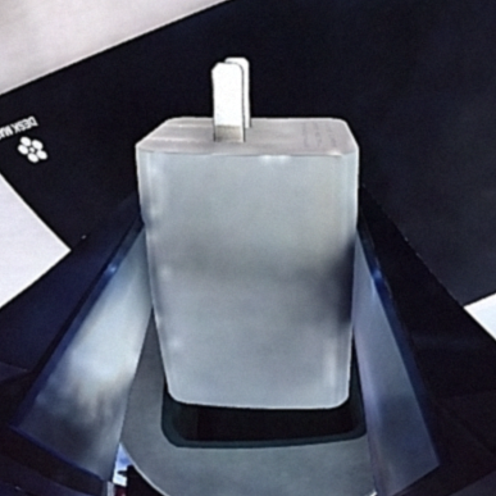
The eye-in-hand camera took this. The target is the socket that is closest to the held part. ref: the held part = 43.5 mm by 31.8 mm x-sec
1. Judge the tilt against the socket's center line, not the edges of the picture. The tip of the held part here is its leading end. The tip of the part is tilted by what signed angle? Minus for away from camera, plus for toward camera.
+24°
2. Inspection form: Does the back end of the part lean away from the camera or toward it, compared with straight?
The back end leans 24° away from the camera.
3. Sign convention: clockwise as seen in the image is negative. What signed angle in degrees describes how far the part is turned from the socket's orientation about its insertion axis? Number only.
-4
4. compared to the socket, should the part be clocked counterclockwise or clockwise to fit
counterclockwise
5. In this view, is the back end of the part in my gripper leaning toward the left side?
No
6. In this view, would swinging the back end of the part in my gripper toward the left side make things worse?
No
